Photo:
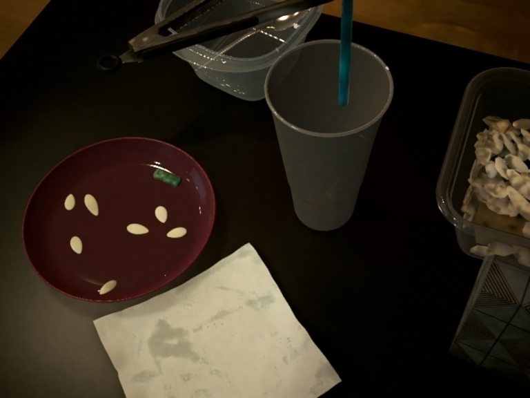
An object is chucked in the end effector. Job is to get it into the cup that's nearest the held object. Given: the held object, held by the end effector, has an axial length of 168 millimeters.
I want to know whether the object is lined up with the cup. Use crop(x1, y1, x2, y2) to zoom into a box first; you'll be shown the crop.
crop(210, 0, 510, 300)
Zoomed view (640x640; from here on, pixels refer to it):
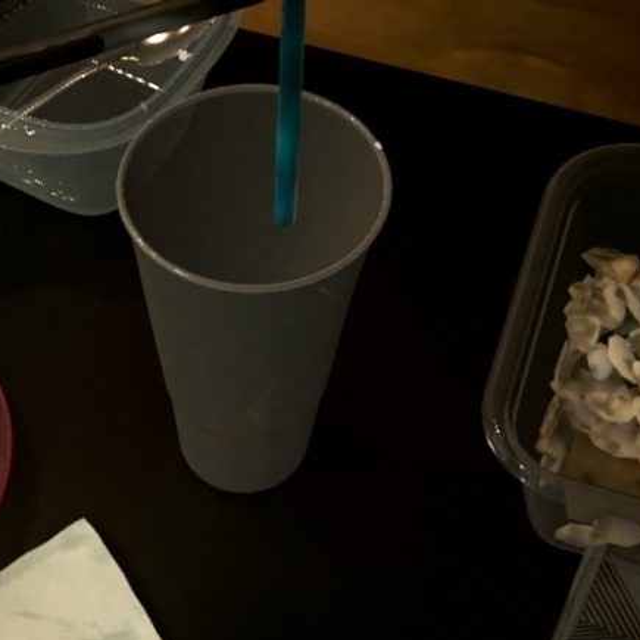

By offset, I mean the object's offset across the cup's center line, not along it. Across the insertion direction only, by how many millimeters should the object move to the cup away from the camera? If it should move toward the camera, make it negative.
+18 mm

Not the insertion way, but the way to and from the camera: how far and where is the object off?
18 mm too close to the camera

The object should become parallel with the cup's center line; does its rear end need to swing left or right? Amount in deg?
Right, 1°

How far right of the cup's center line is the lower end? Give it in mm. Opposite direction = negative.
12

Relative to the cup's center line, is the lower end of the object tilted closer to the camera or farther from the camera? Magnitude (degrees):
0°

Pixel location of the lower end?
[284, 220]

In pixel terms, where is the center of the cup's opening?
[253, 181]

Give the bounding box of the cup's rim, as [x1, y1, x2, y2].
[123, 88, 384, 284]

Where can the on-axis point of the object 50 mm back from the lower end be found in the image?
[289, 117]

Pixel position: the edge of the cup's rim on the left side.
[123, 177]

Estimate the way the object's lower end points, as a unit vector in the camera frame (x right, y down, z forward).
[0.07, 0.55, 0.83]

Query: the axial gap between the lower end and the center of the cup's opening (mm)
0 mm

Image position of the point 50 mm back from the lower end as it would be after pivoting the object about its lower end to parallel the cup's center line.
[290, 118]

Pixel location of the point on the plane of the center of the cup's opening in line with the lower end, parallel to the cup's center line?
[284, 221]
